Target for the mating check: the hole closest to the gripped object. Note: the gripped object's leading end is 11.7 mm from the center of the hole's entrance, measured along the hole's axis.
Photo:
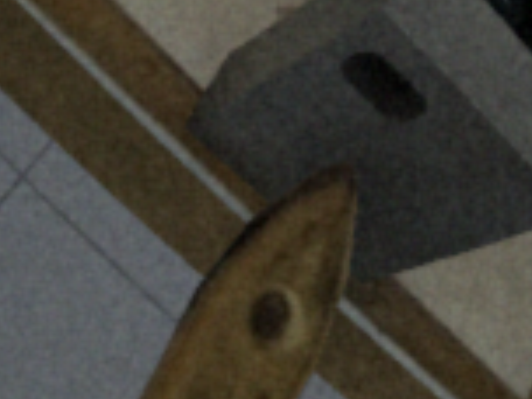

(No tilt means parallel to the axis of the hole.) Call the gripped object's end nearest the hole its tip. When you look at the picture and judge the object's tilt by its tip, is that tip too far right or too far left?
The tip is too far right.
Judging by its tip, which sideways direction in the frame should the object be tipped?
Left
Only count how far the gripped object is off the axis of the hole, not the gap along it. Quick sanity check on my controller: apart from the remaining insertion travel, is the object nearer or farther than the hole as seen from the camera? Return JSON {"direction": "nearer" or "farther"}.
{"direction": "farther"}
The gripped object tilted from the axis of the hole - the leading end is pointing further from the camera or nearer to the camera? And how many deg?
nearer, 3°
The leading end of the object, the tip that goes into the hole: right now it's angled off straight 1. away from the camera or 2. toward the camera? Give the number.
2
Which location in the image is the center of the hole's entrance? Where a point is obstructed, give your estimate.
[383, 87]
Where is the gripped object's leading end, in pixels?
[343, 167]
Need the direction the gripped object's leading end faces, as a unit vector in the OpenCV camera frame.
[0.42, -0.66, 0.62]
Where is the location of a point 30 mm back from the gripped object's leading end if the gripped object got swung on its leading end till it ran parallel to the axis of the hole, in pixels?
[282, 306]
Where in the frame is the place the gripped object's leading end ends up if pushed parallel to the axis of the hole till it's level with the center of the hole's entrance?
[363, 121]
